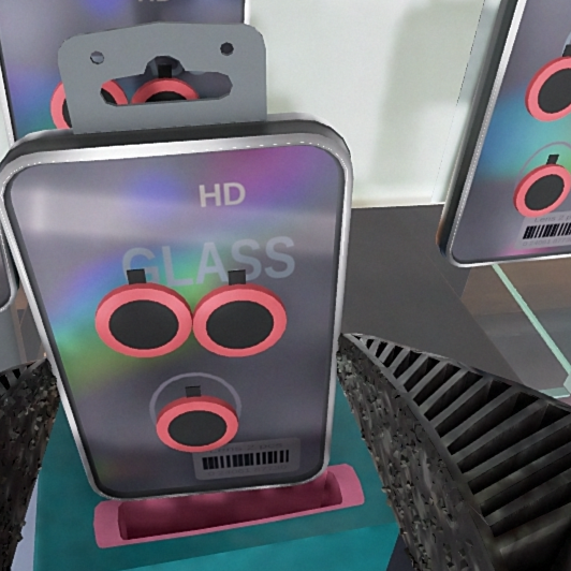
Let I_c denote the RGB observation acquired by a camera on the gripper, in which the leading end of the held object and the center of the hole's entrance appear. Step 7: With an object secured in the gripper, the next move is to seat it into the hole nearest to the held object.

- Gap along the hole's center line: 11.9 mm
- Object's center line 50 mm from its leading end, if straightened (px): (215,325)
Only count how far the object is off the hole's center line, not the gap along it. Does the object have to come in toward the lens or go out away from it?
out
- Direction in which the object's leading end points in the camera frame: [0.04, 0.78, 0.63]
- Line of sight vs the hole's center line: 32°
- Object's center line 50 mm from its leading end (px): (194,332)
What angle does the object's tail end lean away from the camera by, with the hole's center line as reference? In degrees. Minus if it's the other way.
-2
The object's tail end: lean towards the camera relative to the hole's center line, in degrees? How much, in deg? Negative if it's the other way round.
2
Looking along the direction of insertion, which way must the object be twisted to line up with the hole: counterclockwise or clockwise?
counterclockwise
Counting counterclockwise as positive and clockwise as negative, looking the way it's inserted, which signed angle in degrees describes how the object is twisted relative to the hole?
-7°
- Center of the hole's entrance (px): (232,504)
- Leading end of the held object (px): (212,479)
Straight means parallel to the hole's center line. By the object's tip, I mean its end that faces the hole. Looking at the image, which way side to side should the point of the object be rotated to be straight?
Left
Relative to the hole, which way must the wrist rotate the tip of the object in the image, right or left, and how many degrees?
Left, 4 degrees
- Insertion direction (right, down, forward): [-0.04, 0.80, 0.60]
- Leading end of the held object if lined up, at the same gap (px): (233,475)
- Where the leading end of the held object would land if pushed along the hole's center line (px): (211,508)
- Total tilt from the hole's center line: 5°
